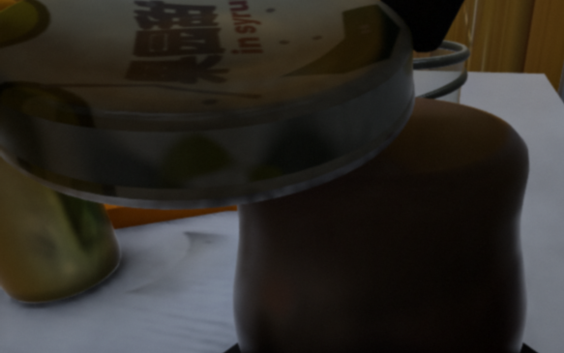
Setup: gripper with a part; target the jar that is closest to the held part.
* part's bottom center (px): [225, 85]
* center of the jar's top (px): [378, 125]
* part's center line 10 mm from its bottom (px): [212, 16]
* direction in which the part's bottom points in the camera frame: [-0.06, 0.72, 0.69]
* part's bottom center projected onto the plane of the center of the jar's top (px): [235, 140]
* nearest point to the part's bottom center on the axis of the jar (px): [377, 73]
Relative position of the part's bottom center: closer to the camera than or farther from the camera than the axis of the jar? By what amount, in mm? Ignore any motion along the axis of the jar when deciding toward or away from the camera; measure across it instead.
closer, 3.5 mm
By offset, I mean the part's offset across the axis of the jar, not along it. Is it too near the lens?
Yes
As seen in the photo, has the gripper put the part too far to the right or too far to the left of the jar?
It has put it too far to the left.
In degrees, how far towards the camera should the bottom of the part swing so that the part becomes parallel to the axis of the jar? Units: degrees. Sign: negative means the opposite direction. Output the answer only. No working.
14
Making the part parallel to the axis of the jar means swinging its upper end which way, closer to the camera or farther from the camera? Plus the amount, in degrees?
farther, 14 degrees
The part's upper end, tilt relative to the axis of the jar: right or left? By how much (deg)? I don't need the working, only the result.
right, 2 degrees
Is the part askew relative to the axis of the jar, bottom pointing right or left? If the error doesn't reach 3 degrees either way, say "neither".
neither
